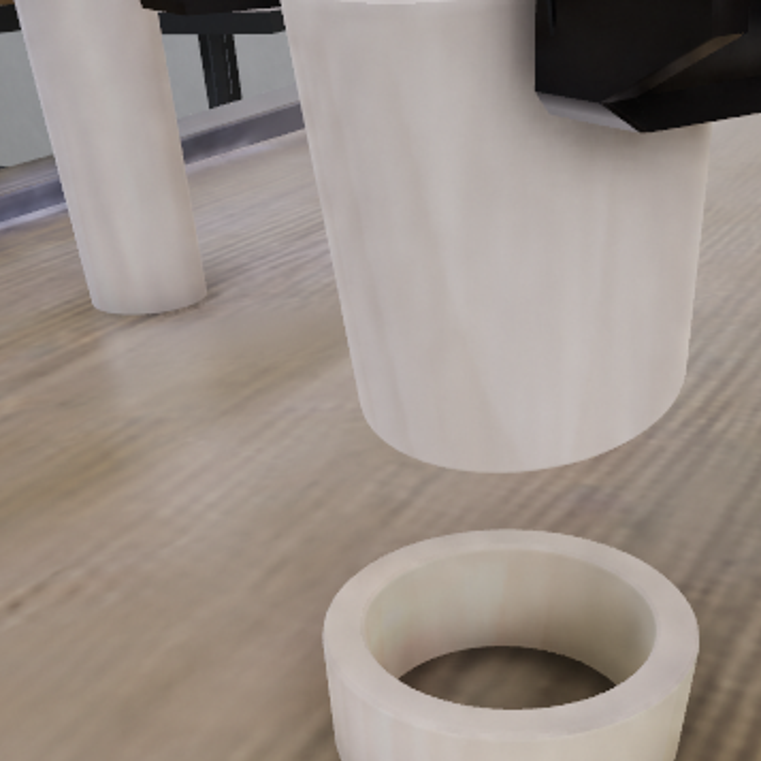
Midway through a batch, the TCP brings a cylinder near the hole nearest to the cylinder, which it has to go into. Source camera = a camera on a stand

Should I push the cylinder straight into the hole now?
Not yet. Swing the cylinder's top 4.7 deg right and 10.8 deg farther from the camera, pivoting on its leading end. Then push it straight in.
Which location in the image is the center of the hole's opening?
(508,616)
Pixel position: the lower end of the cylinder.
(519,375)
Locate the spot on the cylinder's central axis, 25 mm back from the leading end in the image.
(502,17)
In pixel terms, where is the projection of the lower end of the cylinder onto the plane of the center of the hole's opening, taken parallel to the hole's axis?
(509,619)
